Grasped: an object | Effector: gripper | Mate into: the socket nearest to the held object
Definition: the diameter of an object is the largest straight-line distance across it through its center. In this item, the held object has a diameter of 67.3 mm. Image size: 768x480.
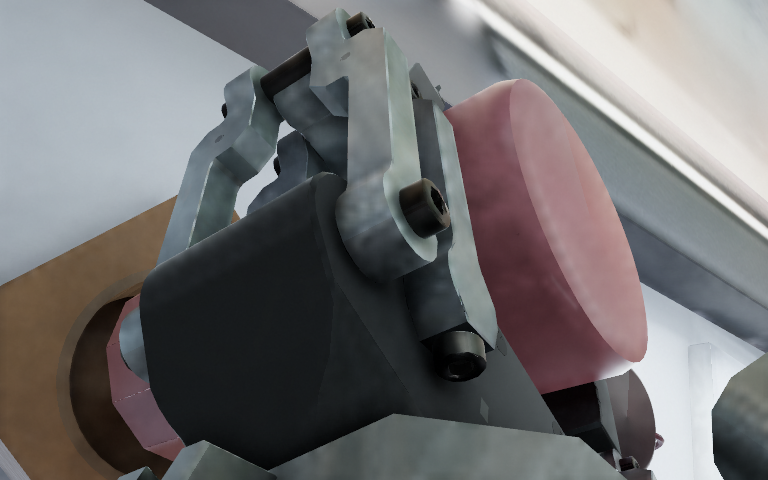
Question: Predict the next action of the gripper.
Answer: Swing the object's tail end 3 degrees down in the image and 17 degrees toward the camera, pivoting on its leading end. Move the object 1.0 mm down in the image. Then push it straight in.
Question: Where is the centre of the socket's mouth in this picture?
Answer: (181, 375)
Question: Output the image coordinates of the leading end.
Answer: (194, 368)
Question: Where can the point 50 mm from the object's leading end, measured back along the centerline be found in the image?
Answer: (307, 323)
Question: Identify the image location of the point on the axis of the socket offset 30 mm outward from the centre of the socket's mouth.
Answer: (218, 364)
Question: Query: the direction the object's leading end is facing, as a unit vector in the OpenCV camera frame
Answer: [-0.79, 0.35, 0.51]
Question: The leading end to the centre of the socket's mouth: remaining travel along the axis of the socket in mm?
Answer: 11.0 mm
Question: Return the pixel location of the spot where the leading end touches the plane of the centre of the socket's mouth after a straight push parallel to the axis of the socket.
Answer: (181, 372)
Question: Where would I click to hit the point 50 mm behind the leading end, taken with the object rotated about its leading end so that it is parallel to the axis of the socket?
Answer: (268, 345)
